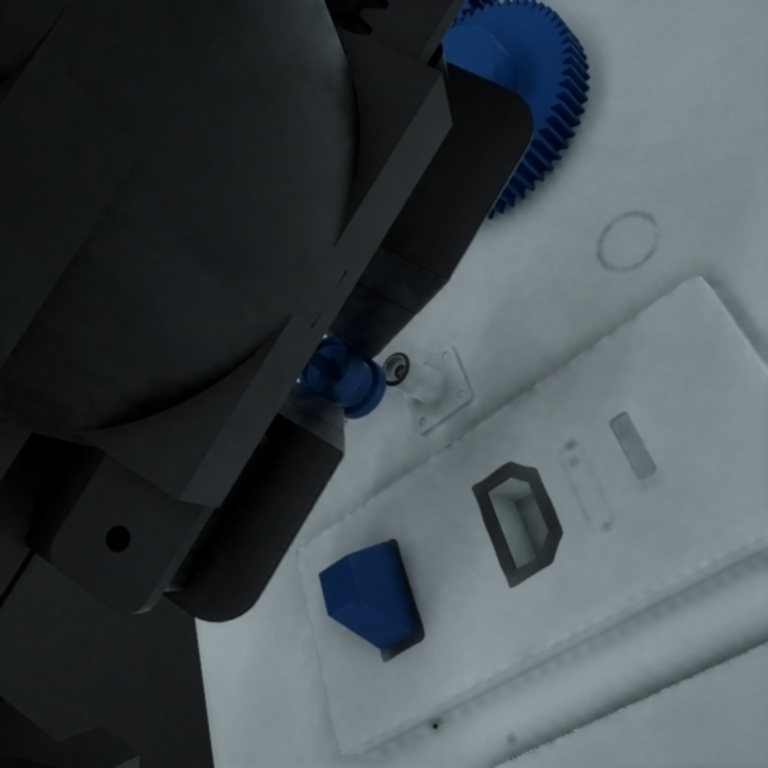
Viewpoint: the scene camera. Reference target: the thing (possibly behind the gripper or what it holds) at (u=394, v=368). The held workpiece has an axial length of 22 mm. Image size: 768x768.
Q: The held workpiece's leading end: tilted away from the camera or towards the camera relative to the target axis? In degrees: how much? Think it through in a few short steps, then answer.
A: If it were straight, the held workpiece would be seen about 47° from end-on
It's seen about 41° from end-on
Its rear end leans 47 - 41 = 6° towards the camera, so its leading end points away from the camera
Answer: 6 degrees away
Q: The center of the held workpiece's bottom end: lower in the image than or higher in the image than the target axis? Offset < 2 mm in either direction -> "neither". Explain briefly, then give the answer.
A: Leading end at [360, 390], target at [394, 368]
Gap along the axis ≈ 5.6 mm
Pushed straight on, it lands at [376, 397]
Its miss has a component of 33.9 px down in the image
Scale that way ≈ 4.24 px/mm
Offset = 33.9 / 4.24 = 8.0 mm
Answer: lower
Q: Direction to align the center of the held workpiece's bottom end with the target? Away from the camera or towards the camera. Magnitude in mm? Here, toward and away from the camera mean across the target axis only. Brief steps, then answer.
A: Leading end at [360, 390], target at [394, 368]
Gap along the axis ≈ 5.6 mm
Pushed straight on, it lands at [376, 397]
Its miss has a component of 3.7 px away from the camera
Scale that way ≈ 2.95 px/mm
Offset = 3.7 / 2.95 = 1.3 mm
Answer: 1.3 mm towards
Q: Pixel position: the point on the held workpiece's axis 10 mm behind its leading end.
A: [336, 373]
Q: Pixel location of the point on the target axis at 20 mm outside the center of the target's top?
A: [335, 338]
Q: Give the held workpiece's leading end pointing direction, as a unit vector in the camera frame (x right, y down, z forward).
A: [0.51, 0.38, 0.77]
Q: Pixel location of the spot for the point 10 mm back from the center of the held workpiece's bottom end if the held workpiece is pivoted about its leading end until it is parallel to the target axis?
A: [330, 376]
